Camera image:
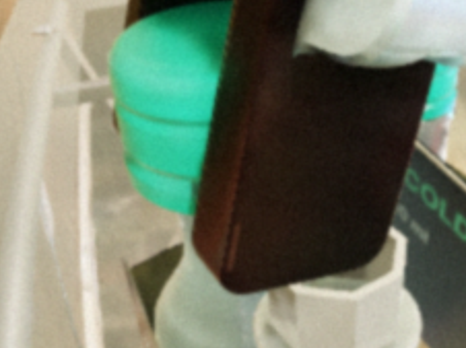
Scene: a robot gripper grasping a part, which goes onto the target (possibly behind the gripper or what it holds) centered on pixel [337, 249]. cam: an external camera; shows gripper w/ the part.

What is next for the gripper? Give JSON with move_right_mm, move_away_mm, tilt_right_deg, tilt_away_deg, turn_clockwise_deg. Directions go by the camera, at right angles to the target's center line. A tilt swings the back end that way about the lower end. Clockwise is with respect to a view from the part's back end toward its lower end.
{"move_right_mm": 13.7, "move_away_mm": 0.5, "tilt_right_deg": 1, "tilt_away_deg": 0, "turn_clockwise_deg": 0}

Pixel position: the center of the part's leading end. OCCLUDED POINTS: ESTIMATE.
[228, 156]

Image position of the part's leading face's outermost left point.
[129, 161]

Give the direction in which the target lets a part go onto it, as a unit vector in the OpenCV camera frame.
[0.01, 0.88, 0.47]

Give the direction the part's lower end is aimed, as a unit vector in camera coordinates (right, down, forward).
[0.02, 0.88, 0.47]

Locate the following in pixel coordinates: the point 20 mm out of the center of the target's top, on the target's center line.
[337, 125]

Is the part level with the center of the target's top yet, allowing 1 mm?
no

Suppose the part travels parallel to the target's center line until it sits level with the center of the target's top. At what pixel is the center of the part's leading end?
[239, 256]
